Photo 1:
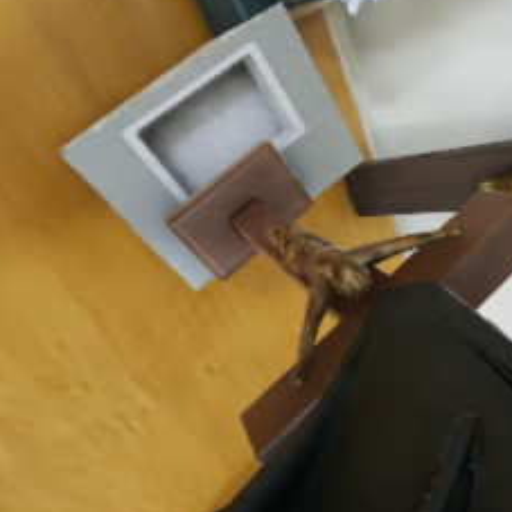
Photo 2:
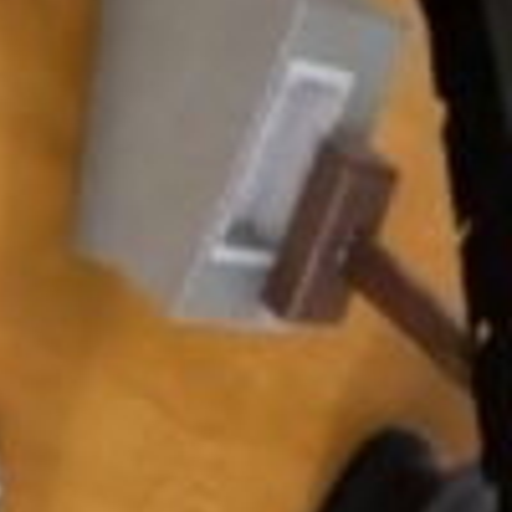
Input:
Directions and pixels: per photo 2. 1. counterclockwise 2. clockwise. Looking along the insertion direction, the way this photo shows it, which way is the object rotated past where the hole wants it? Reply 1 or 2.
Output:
1

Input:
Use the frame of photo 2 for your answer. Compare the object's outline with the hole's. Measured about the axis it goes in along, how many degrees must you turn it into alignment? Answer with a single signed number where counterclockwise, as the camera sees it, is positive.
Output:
-2 degrees

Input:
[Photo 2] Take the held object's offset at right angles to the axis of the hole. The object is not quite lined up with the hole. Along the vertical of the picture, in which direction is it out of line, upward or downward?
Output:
Downward

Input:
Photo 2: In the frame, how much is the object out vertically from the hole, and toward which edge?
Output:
6.9 mm, toward the bottom edge

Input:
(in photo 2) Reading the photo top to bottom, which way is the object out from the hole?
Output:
Toward the bottom

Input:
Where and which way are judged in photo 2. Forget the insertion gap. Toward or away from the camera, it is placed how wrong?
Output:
Too far away from the camera

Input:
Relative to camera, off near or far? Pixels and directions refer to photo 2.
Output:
Far

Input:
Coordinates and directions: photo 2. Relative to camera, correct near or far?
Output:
Near

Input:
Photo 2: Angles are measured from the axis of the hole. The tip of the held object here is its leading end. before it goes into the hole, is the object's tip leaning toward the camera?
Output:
no
